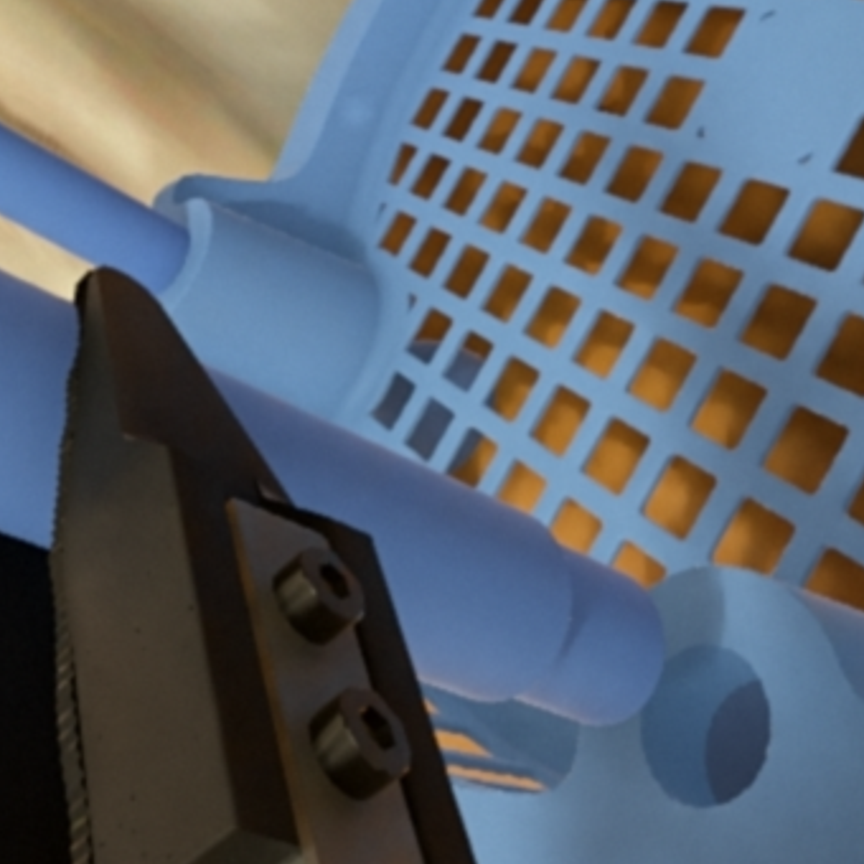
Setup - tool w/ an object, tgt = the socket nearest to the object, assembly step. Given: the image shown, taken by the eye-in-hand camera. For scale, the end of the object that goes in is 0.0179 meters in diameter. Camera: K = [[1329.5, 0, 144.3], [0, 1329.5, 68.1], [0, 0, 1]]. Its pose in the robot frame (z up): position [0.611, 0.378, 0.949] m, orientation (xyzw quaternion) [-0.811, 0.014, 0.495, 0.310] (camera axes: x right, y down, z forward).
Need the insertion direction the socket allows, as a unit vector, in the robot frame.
[0.00, 0.00, -1.00]

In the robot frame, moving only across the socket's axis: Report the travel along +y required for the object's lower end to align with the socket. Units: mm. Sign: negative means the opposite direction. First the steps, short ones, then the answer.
Move toward the bottom of the picture ≈ 3.0 mm, along [-0.32, -0.95, 0.00]
Move to the far side ≈ -2.3 mm, along [-0.95, 0.32, 0.00]
y: 3.0 × -0.95 + -2.3 × 0.32 = -3.6 mm
Answer: -3.6

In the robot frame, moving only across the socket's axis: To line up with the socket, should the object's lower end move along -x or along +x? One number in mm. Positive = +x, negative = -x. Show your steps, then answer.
Move toward the bottom of the picture ≈ 3.0 mm, along [-0.32, -0.95, 0.00]
Move to the far side ≈ -2.3 mm, along [-0.95, 0.32, 0.00]
x: 3.0 × -0.32 + -2.3 × -0.95 = 1.2 mm
Answer: 1.2

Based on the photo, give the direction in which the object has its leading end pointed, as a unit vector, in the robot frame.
[-0.11, 0.09, -0.99]

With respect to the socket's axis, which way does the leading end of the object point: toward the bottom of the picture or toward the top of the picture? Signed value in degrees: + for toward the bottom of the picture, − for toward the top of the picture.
-3

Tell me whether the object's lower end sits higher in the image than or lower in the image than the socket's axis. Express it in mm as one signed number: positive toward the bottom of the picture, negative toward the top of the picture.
-3.0

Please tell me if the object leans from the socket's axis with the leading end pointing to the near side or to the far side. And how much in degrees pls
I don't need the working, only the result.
Far side, 8°

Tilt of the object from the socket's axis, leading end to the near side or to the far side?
Far side

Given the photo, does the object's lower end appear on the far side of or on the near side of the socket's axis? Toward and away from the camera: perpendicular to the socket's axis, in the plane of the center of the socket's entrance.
Far side

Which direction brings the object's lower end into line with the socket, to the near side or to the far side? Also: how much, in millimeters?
Near side, 2.3 mm

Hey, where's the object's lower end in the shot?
[603, 646]

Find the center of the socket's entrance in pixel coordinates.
[702, 723]

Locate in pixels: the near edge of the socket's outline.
[765, 755]

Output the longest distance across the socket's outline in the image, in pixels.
163 px

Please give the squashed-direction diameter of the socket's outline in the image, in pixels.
129 px

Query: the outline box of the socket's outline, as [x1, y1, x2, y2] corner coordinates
[641, 644, 770, 807]

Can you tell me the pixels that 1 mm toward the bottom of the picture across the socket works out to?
8.5

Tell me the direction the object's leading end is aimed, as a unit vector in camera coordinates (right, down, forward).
[0.77, 0.45, 0.45]

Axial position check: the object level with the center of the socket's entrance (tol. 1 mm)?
No

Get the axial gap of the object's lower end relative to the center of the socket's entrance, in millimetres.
16.4 mm

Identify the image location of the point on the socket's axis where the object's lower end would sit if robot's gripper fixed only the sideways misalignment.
[608, 677]
